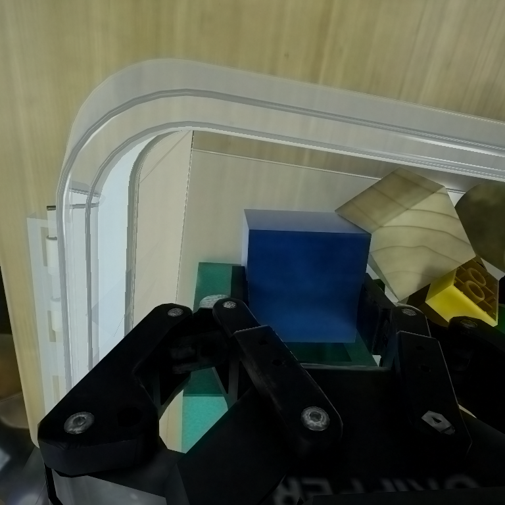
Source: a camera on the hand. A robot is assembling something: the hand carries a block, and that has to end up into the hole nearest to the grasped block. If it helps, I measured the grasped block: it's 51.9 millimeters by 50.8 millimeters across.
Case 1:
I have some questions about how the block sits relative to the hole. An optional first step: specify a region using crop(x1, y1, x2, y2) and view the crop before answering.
crop(210, 130, 460, 380)
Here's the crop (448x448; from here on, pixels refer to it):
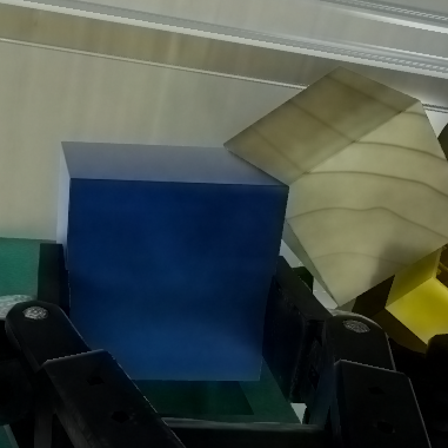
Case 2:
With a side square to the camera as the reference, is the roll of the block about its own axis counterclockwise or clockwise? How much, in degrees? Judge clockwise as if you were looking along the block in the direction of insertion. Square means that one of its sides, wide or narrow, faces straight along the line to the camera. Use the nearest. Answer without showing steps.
Counterclockwise, 12.2°
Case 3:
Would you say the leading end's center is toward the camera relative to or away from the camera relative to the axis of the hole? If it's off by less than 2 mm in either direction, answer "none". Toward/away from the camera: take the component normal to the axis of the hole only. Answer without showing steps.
none
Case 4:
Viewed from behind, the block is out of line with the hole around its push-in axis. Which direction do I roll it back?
Counterclockwise
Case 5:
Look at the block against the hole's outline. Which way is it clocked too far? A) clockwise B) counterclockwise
A
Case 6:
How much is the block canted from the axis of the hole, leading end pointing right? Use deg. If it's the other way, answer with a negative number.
4.3
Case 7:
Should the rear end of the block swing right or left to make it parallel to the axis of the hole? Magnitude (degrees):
Right, 4.3°
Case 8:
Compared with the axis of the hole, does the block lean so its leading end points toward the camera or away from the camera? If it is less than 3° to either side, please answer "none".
Toward
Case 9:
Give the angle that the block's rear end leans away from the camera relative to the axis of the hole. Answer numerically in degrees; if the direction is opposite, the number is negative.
7.4
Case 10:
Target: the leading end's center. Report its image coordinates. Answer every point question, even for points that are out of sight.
(144, 334)
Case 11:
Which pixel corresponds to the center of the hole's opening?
(139, 351)
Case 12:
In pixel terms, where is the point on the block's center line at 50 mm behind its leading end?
(159, 167)
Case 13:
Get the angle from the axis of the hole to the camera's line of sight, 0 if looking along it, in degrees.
54.3°
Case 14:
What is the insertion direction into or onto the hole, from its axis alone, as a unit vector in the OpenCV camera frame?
[-0.10, 0.90, 0.42]
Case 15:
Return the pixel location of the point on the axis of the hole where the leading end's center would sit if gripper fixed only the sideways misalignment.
(142, 333)
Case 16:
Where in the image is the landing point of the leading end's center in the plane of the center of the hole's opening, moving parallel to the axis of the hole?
(141, 352)
